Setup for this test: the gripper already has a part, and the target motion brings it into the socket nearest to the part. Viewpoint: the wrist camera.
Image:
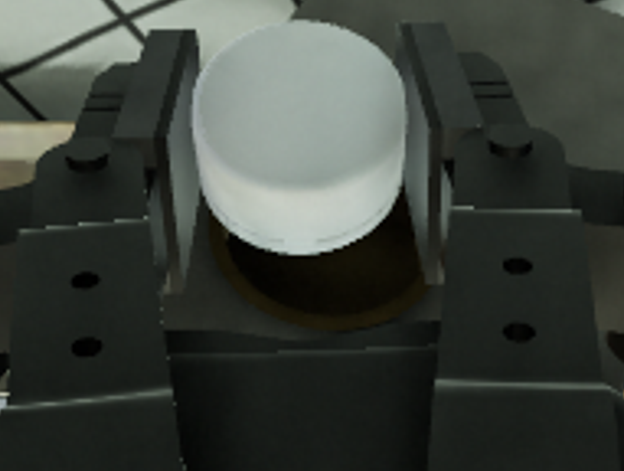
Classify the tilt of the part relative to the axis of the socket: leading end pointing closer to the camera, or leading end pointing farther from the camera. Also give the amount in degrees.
farther, 6.5 deg
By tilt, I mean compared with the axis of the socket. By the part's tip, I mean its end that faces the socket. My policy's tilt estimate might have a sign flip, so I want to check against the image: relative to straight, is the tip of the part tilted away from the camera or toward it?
The tip is tilted away from the camera.
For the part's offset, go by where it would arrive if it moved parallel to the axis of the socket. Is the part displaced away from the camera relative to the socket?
Yes
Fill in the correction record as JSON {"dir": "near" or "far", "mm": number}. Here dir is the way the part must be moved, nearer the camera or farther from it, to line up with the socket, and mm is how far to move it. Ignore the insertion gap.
{"dir": "near", "mm": 1}
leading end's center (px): (301, 165)
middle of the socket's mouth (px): (327, 227)
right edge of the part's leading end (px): (402, 174)
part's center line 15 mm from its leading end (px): (298, 106)
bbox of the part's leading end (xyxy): [199, 85, 402, 254]
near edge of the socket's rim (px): (317, 315)
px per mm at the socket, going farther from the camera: 5.0
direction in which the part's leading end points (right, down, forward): [-0.03, 0.69, 0.73]
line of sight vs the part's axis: 33.3 deg
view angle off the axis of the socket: 36.3 deg
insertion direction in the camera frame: [-0.12, 0.76, 0.64]
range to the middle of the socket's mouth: 17.1 cm
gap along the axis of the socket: 13 mm
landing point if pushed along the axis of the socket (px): (295, 216)
